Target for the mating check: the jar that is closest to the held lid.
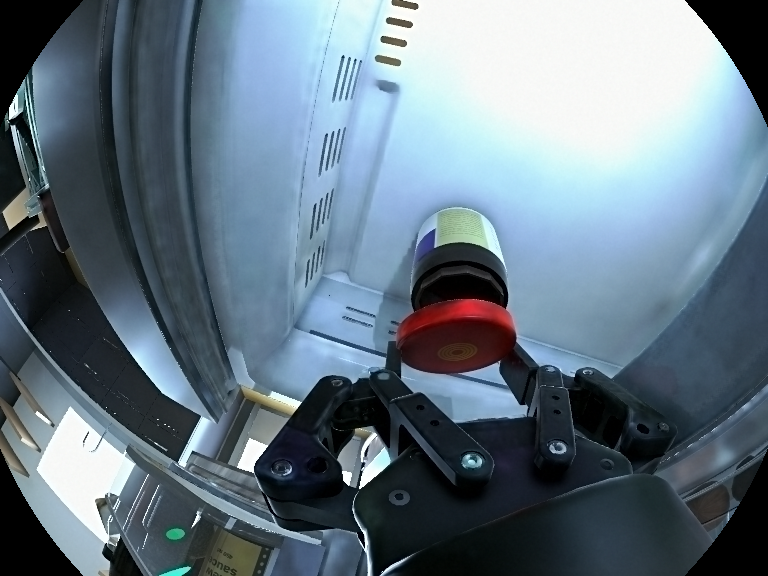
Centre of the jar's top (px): (460, 310)
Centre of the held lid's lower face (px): (455, 334)
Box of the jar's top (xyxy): [415, 273, 504, 339]
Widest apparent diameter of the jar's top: 89 px
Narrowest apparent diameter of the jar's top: 66 px
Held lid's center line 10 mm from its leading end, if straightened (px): (455, 348)
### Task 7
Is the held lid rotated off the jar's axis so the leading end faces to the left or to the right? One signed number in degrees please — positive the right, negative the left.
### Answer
-6
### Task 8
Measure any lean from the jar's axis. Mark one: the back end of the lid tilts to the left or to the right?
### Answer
right
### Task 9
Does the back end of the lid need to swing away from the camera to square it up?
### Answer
No
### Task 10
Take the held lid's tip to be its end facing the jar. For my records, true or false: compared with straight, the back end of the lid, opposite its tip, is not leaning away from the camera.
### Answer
False
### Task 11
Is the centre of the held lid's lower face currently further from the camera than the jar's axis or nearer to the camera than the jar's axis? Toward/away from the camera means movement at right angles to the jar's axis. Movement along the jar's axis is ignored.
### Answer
Nearer
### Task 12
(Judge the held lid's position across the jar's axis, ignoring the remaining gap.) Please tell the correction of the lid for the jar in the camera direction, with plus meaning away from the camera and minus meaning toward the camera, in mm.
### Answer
+8 mm
